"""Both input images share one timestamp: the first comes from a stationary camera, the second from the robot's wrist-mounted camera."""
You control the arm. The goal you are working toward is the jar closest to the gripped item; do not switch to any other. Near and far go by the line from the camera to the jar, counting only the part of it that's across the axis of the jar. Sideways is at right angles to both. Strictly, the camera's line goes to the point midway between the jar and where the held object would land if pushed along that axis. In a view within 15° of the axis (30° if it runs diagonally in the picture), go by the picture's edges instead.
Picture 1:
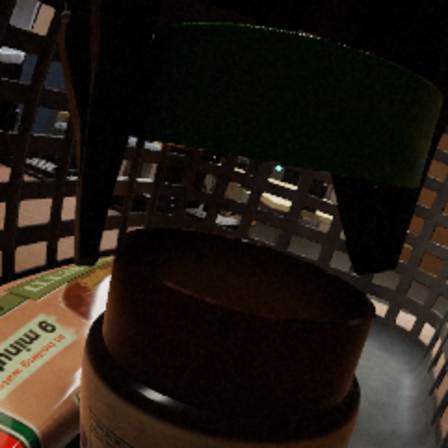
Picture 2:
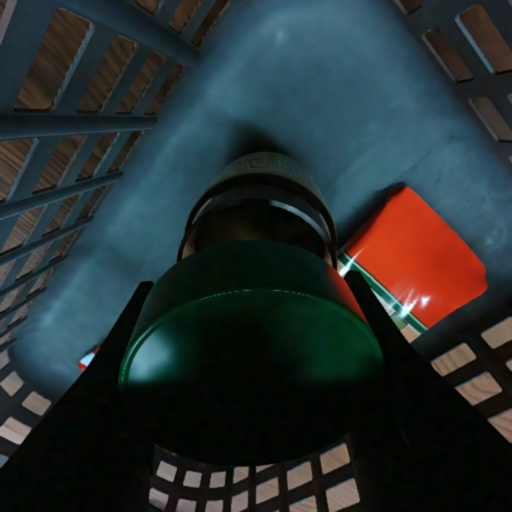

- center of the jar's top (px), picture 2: x=255, y=276
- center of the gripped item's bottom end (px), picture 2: x=250, y=336
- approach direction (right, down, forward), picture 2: [0.07, -0.46, 0.88]
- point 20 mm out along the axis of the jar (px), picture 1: x=279, y=177
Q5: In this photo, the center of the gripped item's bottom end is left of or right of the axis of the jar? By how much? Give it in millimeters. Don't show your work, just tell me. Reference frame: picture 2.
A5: 1.0 mm right
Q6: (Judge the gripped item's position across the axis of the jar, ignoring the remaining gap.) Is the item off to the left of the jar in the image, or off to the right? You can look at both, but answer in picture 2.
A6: It's off to the right.
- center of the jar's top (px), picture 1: x=249, y=267
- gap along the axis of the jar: 24.3 mm
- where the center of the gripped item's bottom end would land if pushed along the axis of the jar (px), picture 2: x=256, y=291
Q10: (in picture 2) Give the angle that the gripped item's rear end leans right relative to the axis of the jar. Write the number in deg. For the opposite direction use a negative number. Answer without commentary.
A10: 8
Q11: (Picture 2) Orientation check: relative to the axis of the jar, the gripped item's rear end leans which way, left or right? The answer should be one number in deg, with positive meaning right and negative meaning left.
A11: 8
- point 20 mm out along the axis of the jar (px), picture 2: x=250, y=310
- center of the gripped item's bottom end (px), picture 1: x=273, y=154
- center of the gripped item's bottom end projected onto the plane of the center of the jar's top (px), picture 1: x=238, y=258
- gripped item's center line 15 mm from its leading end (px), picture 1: x=292, y=88
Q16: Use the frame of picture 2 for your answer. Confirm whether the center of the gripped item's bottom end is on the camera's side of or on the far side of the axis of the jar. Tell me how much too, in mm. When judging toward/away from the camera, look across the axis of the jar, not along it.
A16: 6.5 mm to the far side
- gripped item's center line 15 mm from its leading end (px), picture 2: x=253, y=376
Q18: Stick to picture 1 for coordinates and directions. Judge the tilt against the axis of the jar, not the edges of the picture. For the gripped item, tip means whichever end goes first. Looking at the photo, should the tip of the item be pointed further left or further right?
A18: It should be pointed further left.
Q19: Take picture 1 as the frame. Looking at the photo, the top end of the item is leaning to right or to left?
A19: left
